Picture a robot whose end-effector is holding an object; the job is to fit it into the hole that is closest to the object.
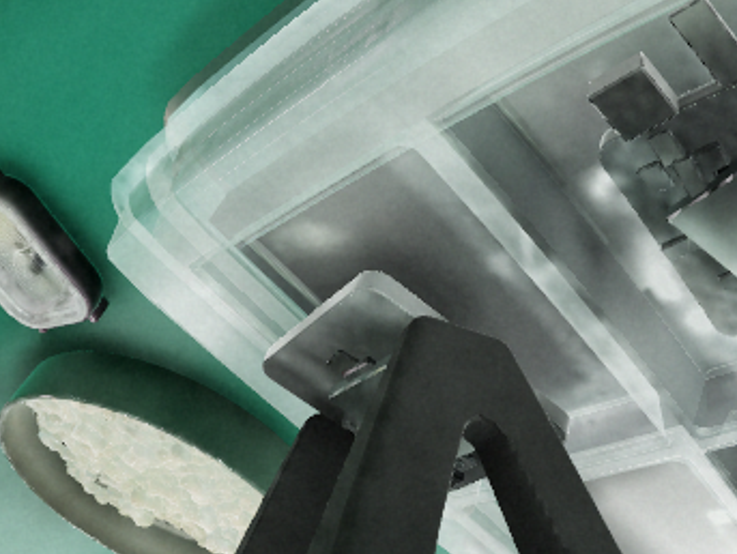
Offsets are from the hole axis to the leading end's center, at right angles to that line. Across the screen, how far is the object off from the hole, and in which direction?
0.8 mm to the left

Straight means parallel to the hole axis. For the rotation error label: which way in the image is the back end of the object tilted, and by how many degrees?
Right, 2°

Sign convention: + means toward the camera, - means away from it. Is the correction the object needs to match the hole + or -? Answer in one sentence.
The correction is -.

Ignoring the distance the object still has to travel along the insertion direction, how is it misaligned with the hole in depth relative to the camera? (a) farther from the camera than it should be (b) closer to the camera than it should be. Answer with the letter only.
b

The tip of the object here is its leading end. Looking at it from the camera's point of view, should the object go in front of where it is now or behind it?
behind

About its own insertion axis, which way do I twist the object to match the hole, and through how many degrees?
Clockwise, through 10 degrees.
